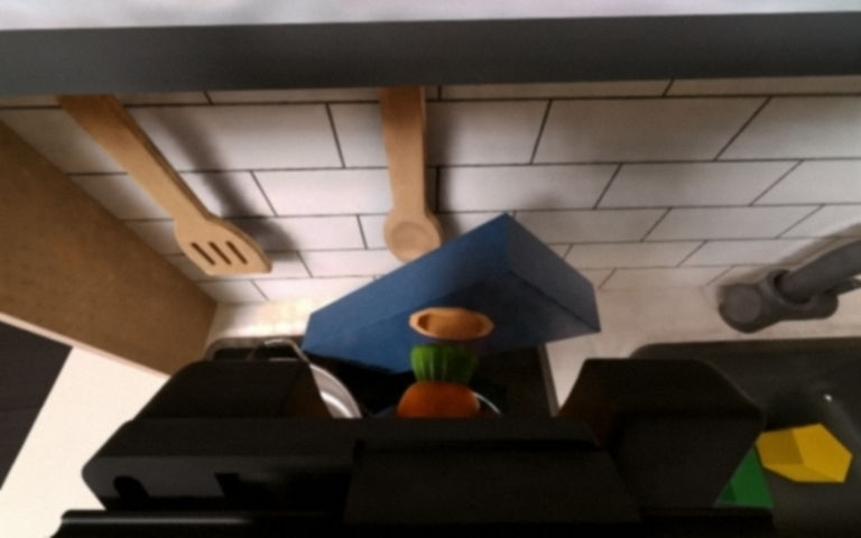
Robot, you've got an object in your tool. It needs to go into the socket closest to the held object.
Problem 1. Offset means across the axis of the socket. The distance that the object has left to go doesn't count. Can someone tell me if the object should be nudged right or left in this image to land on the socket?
It should be nudged right.

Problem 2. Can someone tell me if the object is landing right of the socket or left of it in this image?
It's landing left of it.

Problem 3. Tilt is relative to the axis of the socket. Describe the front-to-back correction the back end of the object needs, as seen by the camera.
Leaning toward the camera

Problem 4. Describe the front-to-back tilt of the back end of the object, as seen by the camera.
Leaning away from the camera
